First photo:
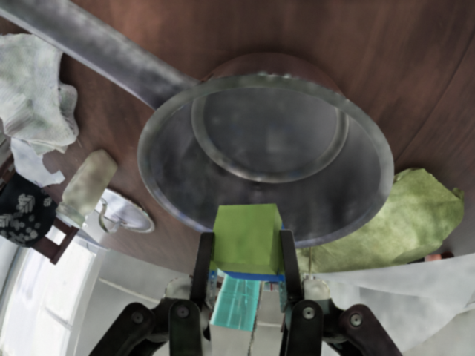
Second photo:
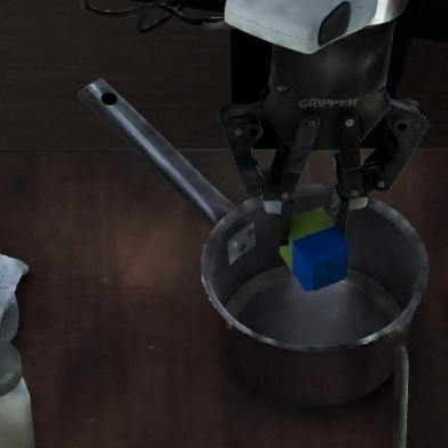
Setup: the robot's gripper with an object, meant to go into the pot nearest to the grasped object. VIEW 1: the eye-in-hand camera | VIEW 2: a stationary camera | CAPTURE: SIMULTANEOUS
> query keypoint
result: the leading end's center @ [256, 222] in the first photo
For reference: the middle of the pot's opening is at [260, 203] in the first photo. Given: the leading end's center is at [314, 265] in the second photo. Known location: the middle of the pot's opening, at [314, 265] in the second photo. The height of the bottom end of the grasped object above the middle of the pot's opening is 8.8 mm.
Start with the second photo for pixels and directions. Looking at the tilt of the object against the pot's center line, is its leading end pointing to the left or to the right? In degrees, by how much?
0°
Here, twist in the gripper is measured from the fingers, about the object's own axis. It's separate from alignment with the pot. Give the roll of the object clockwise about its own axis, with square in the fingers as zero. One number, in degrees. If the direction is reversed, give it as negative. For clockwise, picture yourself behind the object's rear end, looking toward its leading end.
-16
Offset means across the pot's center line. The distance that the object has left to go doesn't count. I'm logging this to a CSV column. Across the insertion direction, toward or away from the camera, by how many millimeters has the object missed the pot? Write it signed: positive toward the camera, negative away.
8.2
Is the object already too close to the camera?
Yes
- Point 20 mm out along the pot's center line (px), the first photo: [256, 233]
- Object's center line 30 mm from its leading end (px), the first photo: [248, 270]
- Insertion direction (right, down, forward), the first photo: [0.17, -0.76, 0.62]
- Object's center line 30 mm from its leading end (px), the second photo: [314, 235]
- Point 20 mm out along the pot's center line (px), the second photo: [314, 245]
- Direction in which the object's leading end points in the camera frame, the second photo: [0.09, 0.67, 0.73]
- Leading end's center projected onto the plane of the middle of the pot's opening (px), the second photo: [313, 274]
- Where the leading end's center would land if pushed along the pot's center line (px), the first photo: [257, 209]
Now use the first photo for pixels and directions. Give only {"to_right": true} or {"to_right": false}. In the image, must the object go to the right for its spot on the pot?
{"to_right": true}
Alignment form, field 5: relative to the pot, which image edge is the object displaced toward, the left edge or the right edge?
Left edge
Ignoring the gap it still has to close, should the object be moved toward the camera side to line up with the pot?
Yes
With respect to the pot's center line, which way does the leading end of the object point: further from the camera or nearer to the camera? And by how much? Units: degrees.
Nearer, 1°
